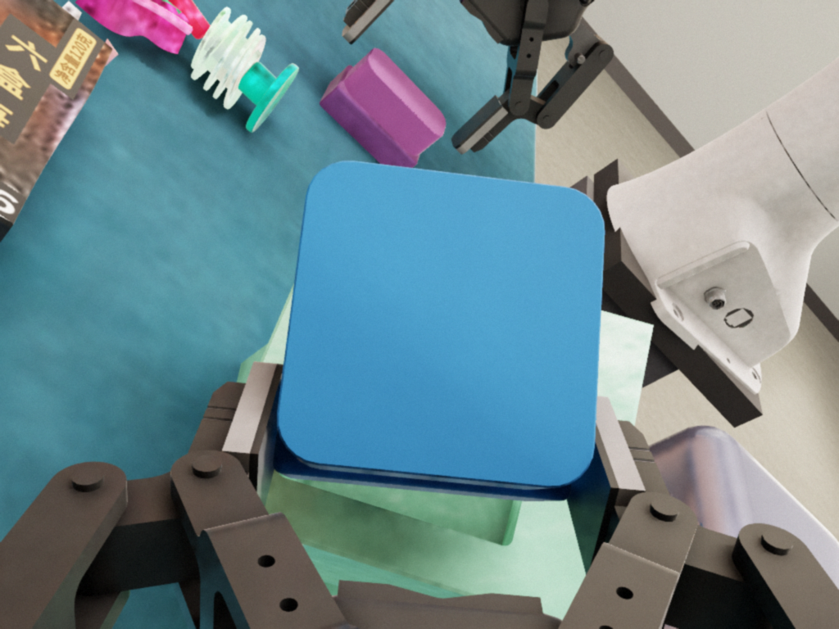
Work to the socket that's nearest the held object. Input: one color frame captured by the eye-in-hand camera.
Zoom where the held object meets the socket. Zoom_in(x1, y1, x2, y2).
zoom_in(160, 109, 680, 629)
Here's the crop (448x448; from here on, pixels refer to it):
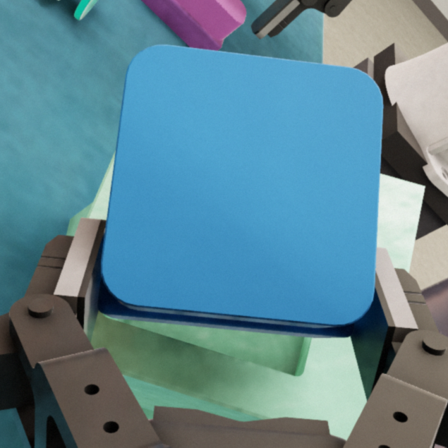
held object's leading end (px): (225, 221)
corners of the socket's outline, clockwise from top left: (167, 143), (347, 195), (302, 378), (100, 315)
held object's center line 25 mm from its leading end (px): (233, 207)
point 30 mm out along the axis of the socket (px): (235, 215)
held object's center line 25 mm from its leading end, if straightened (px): (229, 185)
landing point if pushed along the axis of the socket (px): (221, 249)
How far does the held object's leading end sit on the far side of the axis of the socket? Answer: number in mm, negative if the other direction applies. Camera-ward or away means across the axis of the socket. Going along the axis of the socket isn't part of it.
0.6
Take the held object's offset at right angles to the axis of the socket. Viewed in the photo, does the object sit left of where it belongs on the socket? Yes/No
Yes
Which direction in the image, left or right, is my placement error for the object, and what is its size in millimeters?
Left, 2.8 mm
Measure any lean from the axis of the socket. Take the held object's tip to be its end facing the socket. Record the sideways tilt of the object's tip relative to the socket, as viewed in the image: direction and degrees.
Left, 4°
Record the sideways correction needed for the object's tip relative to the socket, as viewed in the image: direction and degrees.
Right, 4°
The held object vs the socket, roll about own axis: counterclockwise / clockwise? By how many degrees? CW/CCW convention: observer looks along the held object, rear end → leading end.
12° counterclockwise
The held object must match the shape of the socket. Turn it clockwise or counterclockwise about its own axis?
clockwise
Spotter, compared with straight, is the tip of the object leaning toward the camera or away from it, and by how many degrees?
Away from the camera, 15°
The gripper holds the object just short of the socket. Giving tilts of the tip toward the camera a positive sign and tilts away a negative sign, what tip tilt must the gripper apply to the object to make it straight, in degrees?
+15°
